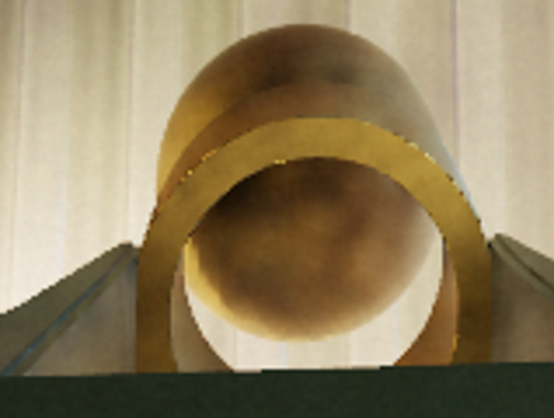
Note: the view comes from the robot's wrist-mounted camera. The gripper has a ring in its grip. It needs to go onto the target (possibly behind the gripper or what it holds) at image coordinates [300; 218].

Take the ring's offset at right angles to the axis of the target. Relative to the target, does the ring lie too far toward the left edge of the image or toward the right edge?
It lies too far toward the right edge.
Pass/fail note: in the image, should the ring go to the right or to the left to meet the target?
To the left
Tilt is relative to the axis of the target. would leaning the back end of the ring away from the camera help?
no
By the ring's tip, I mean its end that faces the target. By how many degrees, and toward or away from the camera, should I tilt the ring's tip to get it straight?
3 degrees, away from the camera.
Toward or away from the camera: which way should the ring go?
Toward the camera
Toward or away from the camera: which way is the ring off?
Away from the camera
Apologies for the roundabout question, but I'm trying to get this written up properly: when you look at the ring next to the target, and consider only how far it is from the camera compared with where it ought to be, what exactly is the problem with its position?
It's too far from the camera
